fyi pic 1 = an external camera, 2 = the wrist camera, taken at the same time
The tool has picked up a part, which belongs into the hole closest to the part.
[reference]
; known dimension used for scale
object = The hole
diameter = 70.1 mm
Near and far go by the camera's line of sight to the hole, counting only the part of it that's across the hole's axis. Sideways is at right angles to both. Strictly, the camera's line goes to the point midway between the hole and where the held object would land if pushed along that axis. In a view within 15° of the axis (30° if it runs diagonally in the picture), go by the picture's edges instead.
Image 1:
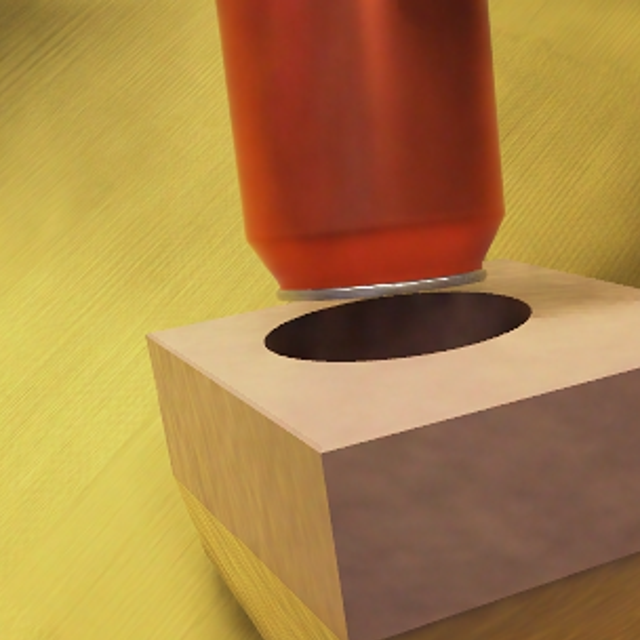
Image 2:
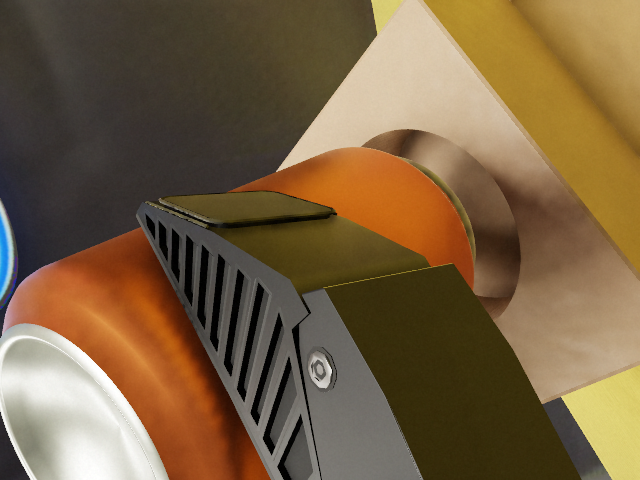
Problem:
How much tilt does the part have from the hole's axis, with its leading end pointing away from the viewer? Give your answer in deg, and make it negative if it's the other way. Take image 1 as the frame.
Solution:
-8.3
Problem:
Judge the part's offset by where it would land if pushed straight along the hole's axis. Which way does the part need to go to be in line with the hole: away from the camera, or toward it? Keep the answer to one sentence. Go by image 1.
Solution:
It needs to go away from the camera.
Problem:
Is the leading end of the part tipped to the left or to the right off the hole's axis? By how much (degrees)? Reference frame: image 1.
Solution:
Left, 1.0°
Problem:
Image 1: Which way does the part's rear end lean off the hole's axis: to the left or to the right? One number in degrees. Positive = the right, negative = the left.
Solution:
+1.0
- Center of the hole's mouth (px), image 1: x=397, y=323
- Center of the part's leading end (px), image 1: x=382, y=289
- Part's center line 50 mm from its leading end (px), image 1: x=361, y=87
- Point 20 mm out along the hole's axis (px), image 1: x=388, y=247
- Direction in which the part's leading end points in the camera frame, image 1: [0.10, 0.97, 0.20]
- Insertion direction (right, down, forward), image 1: [0.11, 0.93, 0.34]
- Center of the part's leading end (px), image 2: x=393, y=239
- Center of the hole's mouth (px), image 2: x=418, y=237
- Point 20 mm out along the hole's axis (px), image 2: x=379, y=259
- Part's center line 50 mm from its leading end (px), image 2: x=297, y=305
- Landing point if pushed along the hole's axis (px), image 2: x=412, y=229
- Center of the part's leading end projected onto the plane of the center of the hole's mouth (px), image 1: x=386, y=326
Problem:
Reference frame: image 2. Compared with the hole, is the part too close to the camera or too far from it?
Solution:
Too far
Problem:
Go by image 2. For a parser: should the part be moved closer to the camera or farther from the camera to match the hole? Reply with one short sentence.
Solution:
It should be moved closer to the camera.
